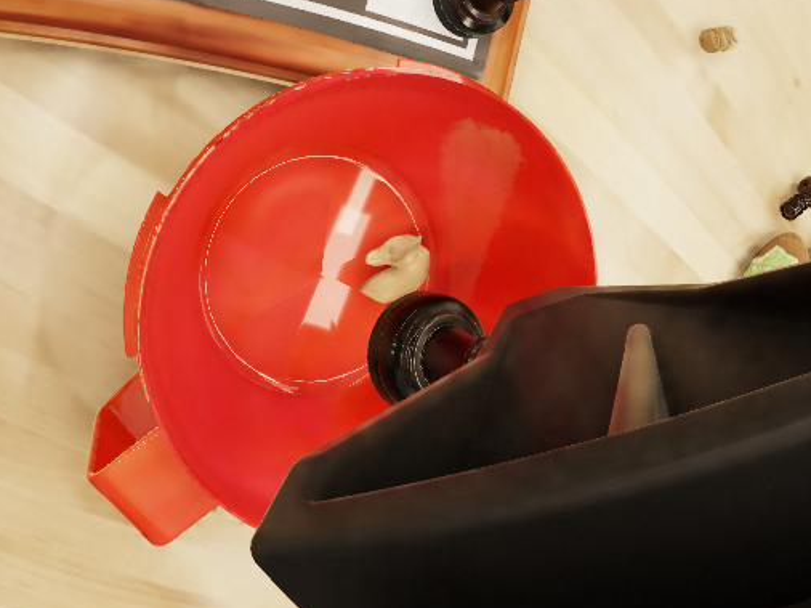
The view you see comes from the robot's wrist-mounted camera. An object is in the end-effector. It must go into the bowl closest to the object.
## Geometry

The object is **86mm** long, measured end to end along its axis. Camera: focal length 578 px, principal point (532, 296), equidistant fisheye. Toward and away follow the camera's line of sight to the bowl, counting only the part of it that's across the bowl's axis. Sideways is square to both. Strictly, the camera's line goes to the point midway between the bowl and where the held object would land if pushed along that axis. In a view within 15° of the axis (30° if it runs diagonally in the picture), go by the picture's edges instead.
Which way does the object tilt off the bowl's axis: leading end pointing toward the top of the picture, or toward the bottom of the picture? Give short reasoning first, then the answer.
Leading end at (421, 352)
10 mm back along its center line: (444, 357)
If it were straight, that would be at (440, 366)
The difference has a component of 9.3 px toward the top of the picture
At about 4.24 px/mm, that's 9.3 / 4.24 = 2.2 mm
Its rear end leans asin(2.2 / 10) = 13° that way, so its leading end points toward the bottom of the picture
So: down
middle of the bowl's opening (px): (406, 334)
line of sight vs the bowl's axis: 31°
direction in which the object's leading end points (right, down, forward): [-0.69, -0.04, 0.72]
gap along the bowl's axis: 10.8 mm
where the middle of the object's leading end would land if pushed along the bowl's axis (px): (403, 339)
